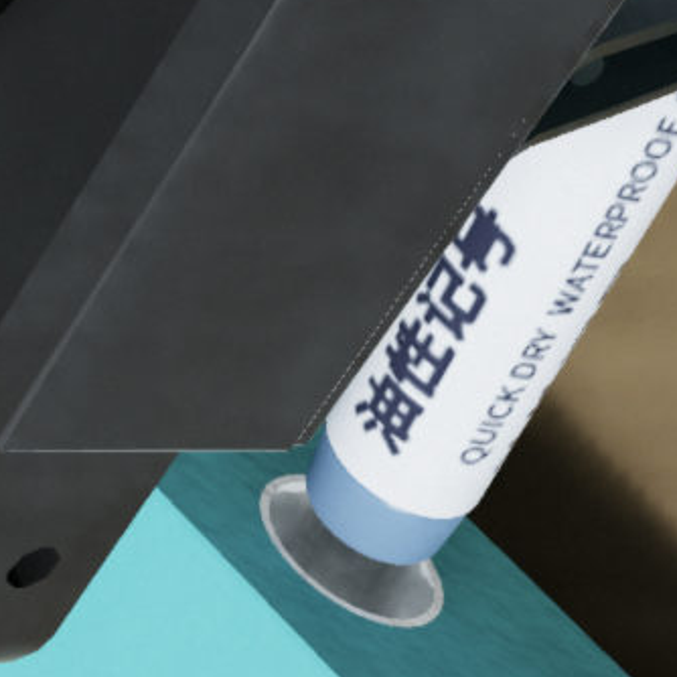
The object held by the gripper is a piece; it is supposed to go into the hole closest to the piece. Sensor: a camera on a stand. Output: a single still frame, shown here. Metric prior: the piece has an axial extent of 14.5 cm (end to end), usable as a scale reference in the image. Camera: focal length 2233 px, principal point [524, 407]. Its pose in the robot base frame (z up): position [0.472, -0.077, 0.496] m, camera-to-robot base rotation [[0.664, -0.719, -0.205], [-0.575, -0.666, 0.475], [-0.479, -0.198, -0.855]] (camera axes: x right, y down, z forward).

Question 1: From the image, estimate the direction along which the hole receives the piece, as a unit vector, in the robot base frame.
[-0.96, 0.00, -0.27]
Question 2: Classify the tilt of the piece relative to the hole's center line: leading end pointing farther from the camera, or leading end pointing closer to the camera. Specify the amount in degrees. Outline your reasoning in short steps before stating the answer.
If it were straight, the piece would be seen about 60° from end-on
It's seen about 51° from end-on
Its tail end leans 60 - 51 = 9° closer to the camera, so its leading end points farther from the camera
Answer: Farther, 9°
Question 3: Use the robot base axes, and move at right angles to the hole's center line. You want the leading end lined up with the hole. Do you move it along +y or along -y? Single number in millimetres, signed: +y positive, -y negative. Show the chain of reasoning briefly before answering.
Move right ≈ 0.5 mm, along [0.15, -0.83, -0.53]
Move farther from the camera ≈ -2.1 mm, along [0.22, 0.55, -0.80]
y: 0.5 × -0.83 + -2.1 × 0.55 = -1.6 mm
Answer: -1.6
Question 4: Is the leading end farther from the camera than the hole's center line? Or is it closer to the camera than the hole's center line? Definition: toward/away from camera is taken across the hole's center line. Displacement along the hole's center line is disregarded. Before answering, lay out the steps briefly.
Leading end at [371, 510], hole at [352, 549]
Gap along the axis ≈ 3.6 mm
Pushed straight in, it lands at [354, 537]
Its miss has a component of 10.7 px farther from the camera
Scale that way ≈ 5.24 px/mm
Offset = 10.7 / 5.24 = 2.0 mm
Answer: Farther
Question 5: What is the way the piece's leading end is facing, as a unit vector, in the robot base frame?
[-0.91, 0.04, -0.42]
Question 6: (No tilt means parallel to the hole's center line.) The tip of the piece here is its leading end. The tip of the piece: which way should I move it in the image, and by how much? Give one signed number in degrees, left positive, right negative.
3°
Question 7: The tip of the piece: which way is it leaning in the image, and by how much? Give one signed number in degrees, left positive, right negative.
-3°
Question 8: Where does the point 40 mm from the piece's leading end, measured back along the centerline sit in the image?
[549, 197]
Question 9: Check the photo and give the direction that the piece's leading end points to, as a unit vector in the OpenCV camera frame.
[-0.42, 0.71, 0.56]
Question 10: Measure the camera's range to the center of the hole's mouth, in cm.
21.8 cm
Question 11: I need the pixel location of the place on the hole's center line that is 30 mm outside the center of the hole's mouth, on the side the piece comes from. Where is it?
[510, 312]
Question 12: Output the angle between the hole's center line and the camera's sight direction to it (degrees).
59°
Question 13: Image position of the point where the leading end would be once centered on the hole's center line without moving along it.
[370, 522]
